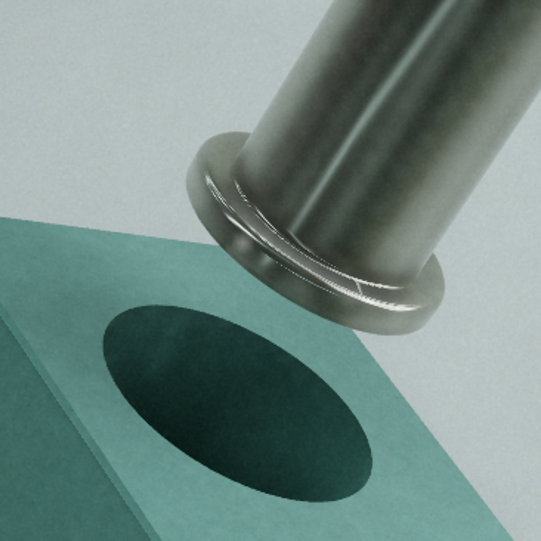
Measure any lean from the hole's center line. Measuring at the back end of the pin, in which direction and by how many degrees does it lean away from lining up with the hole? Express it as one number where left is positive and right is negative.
-2°

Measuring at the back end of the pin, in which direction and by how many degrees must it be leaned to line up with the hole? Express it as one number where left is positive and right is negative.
+2°

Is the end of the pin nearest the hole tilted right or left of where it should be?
left

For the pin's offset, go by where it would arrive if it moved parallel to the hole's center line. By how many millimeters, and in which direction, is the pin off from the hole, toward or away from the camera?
1.7 mm away from the camera

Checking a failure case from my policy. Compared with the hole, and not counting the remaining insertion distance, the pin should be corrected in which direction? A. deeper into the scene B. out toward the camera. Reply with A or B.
B

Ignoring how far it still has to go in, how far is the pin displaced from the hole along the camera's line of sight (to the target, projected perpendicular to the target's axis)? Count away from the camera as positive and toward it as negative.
+1.7 mm

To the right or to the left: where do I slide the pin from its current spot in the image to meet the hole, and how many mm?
To the right, 2.0 mm

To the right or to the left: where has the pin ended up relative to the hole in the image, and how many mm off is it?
To the left, 2.0 mm
